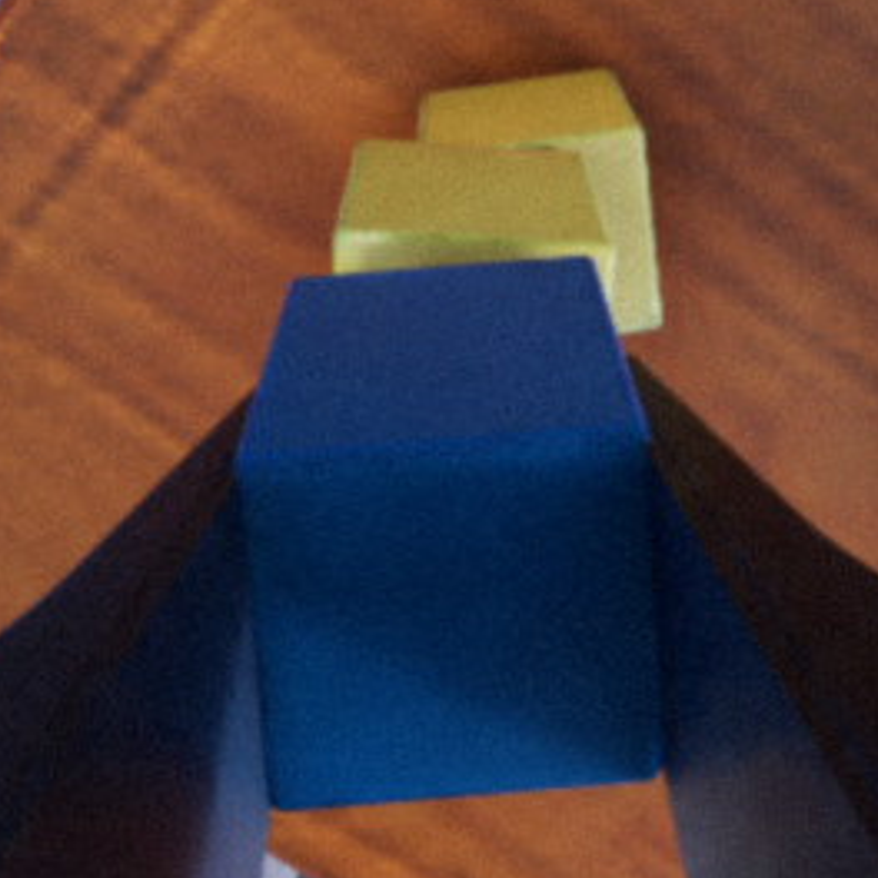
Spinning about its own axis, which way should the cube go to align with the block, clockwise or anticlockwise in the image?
It should go clockwise.

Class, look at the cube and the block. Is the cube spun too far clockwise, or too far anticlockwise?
anticlockwise

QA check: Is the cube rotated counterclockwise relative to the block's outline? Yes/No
Yes

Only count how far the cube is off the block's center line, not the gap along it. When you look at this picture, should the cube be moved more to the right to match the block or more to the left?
right

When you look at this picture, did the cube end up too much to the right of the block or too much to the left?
left

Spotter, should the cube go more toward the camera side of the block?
No
